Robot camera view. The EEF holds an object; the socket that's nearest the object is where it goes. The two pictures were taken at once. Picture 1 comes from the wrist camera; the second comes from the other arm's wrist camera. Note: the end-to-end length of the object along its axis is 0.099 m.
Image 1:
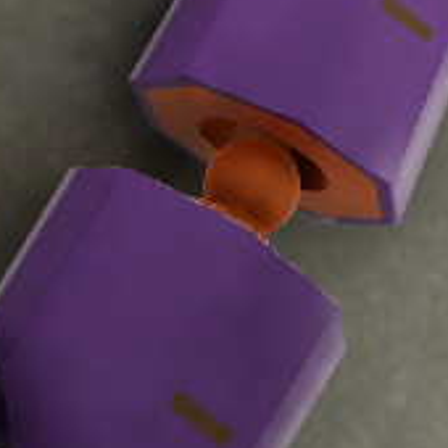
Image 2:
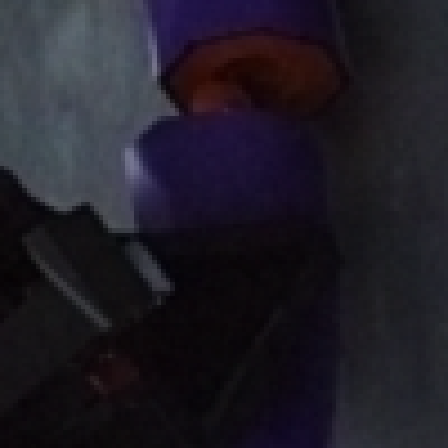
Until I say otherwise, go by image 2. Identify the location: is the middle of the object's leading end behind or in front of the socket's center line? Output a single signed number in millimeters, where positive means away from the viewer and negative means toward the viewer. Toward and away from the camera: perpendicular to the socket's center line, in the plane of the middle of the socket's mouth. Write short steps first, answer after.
Image 2: leading end at [218, 83], socket at [256, 80]
Image 1: leading end at [275, 147], socket at [263, 154]
Let g be the gap along the axis, d the offset away from image 2's camera, and s the offset to the right in image 2
s ≈ -6.8 mm
In image 2 it looks -0.2 mm out along the axis: 0.83 g + 0.55 d = -0.2
In image 1 it looks 0.9 mm across the axis (right is positive): -1.0 d + 0.04 s = 0.9
Solving: g = 0.5 mm, d = -1.2 mm
=> -1.2
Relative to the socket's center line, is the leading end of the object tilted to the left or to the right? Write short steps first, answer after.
Leading end at [218, 83]
50 mm back along its center line: [248, 318]
If it were straight, that would be at [261, 307]
The difference has a component of 14.9 px to the left
At about 5.6 px/mm, that's 14.9 / 5.6 = 2.7 mm
Its back end leans asin(2.7 / 50) = 3° that way, so its leading end points to the right
=> right
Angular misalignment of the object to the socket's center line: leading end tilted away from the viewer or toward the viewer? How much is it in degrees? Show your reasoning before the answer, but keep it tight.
If it were straight, the object would be seen about 56° from end-on
It's seen about 61° from end-on
Its back end leans 61 - 56 = 5° away from the viewer, so its leading end points toward the viewer
=> 5 degrees toward
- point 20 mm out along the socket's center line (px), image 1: [188, 305]
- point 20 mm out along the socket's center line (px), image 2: [273, 168]
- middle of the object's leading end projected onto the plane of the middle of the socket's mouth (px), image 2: [218, 80]
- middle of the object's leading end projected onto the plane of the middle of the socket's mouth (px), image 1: [277, 143]
